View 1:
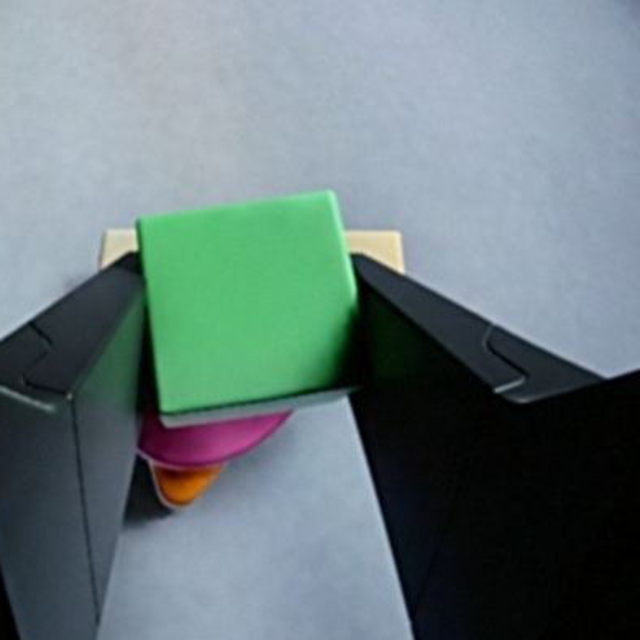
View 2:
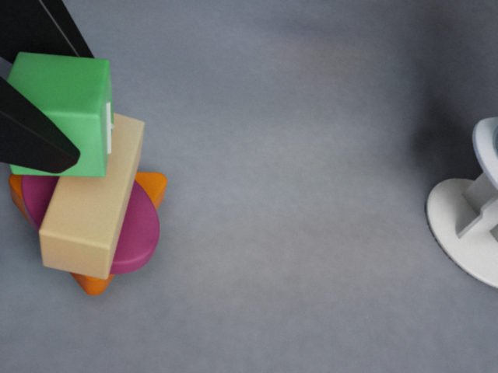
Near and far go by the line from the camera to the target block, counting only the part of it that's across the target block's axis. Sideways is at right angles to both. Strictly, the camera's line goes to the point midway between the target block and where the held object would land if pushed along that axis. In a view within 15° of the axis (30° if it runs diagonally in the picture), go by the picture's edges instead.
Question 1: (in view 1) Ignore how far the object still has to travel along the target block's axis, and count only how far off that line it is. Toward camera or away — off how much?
12 mm toward the camera.
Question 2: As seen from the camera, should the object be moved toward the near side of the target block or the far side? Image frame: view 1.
far
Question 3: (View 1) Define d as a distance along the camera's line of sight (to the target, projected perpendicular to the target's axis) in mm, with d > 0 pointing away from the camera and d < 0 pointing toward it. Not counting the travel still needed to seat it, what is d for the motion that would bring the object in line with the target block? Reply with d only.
12
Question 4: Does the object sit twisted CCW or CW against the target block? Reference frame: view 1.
It sits twisted 7° CCW.
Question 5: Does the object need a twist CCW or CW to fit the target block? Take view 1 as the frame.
It needs a 7° twist CW.
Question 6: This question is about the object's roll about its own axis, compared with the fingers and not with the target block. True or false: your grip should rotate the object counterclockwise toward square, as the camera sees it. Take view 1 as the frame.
False
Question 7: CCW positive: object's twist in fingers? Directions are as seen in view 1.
+8°
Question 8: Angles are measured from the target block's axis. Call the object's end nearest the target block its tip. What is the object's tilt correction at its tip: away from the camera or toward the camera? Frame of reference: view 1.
The tip needs 8° toward the camera.
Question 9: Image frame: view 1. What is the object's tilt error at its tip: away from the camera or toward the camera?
The tip is off by 8° away from the camera.
